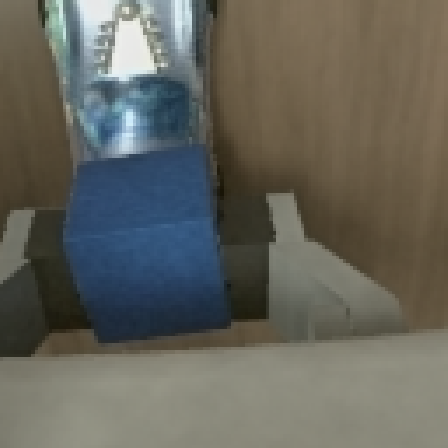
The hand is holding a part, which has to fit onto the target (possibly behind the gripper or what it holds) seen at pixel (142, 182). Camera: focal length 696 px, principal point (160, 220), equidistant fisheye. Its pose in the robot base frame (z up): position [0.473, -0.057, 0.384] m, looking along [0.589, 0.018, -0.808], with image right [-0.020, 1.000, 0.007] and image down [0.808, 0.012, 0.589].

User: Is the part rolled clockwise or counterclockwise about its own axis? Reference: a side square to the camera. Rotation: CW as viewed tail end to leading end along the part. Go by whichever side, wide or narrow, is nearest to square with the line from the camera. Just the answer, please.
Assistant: counterclockwise

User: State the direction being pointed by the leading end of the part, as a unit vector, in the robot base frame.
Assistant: [0.00, 0.01, -1.00]

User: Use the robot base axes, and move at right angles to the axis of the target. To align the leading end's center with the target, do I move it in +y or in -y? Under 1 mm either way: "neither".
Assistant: -y

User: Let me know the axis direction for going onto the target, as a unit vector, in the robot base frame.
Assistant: [0.00, 0.00, -1.00]

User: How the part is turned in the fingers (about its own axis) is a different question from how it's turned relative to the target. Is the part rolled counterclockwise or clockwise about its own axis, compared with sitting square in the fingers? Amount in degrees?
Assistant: counterclockwise, 6°

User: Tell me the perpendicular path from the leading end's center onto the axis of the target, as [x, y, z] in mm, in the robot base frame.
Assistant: [-4.1, -2.1, 0.0]

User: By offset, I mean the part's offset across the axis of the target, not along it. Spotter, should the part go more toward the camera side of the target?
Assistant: Yes

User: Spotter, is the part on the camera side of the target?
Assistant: No

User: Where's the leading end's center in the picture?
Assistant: (152, 204)

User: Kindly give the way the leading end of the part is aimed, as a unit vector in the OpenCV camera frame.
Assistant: [0.00, -0.59, 0.81]

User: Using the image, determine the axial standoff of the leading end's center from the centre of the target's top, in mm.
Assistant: 2.0 mm

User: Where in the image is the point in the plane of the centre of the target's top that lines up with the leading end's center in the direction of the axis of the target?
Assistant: (152, 199)

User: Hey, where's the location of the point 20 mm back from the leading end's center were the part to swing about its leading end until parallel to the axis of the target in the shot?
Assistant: (152, 269)
